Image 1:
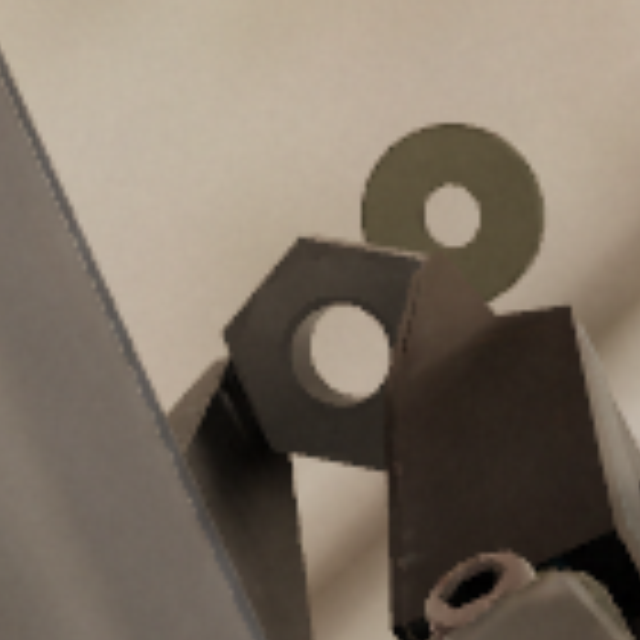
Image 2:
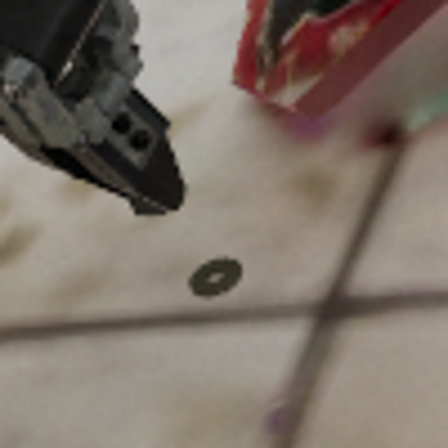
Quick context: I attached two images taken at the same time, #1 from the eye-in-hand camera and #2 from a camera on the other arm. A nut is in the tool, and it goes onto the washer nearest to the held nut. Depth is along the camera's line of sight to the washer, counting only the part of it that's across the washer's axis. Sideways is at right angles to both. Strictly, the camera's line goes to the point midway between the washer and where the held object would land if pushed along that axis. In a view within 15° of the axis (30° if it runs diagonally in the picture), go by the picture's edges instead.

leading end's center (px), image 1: (359, 347)
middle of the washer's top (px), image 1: (448, 217)
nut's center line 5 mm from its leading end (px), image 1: (346, 352)
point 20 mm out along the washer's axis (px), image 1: (384, 232)
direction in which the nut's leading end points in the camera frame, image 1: [0.17, -0.02, 0.98]
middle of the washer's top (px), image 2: (214, 274)
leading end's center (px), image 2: (157, 200)
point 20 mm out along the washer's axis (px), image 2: (192, 221)
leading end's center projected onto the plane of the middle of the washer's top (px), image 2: (195, 290)
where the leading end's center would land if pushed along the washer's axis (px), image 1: (473, 303)
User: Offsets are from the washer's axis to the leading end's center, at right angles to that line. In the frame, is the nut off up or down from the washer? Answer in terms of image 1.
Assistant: down
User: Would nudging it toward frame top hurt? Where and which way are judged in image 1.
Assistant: No
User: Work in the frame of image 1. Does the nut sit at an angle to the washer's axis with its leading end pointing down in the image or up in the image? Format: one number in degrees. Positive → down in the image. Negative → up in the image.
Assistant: 2
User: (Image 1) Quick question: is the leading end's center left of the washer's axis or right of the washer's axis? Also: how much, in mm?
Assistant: 2 mm right
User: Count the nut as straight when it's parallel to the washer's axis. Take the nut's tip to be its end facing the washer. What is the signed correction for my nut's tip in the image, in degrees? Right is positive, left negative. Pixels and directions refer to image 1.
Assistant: 6°
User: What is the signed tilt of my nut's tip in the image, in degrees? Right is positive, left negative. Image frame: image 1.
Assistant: -6°
